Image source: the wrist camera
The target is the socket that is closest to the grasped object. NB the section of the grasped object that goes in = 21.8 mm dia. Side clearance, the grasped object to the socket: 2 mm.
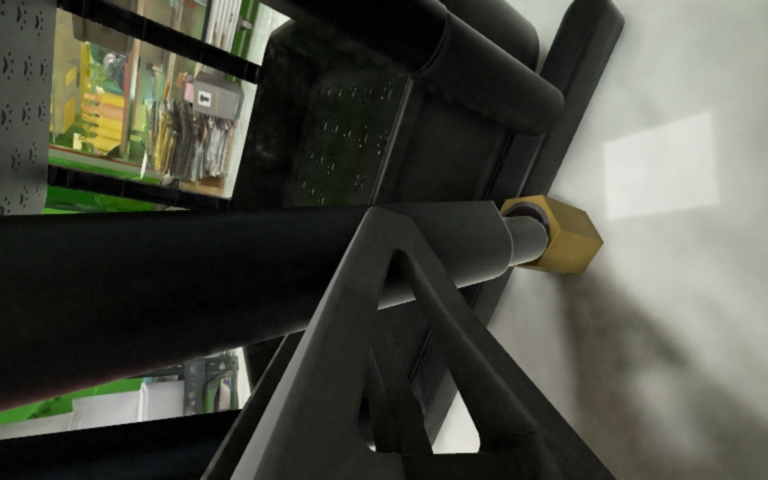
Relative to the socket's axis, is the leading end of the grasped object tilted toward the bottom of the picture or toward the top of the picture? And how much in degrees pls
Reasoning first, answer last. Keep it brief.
Leading end at (525, 238)
50 mm back along its center line: (456, 249)
If it were straight, that would be at (451, 219)
The difference has a component of 27.1 px toward the bottom of the picture
At about 2.56 px/mm, that's 27.1 / 2.56 = 10.6 mm
Its rear end leans asin(10.6 / 50) = 12° that way, so its leading end points toward the top of the picture
Answer: 12° up
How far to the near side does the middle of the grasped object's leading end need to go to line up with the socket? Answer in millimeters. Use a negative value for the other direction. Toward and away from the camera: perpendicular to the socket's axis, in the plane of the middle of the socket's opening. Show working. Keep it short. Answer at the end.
Leading end at (525, 238), socket at (520, 230)
Gap along the axis ≈ 8.8 mm
Pushed straight in, it lands at (536, 241)
Its miss has a component of 18.4 px to the near side
Scale that way ≈ 1.78 px/mm
Offset = 18.4 / 1.78 = 10.3 mm
Answer: -10.3
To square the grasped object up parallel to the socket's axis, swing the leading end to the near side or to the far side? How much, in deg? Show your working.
Leading end at (525, 238)
50 mm back along its center line: (456, 249)
If it were straight, that would be at (451, 219)
The difference has a component of 11.1 px to the near side
At about 1.84 px/mm, that's 11.1 / 1.84 = 6.0 mm
Its rear end leans asin(6.0 / 50) = 7° that way, so its leading end points to the far side
Answer: 7° to the near side
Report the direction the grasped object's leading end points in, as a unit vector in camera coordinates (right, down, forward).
[0.79, -0.09, 0.60]
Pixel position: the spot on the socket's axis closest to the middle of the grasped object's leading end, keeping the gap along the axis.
(509, 228)
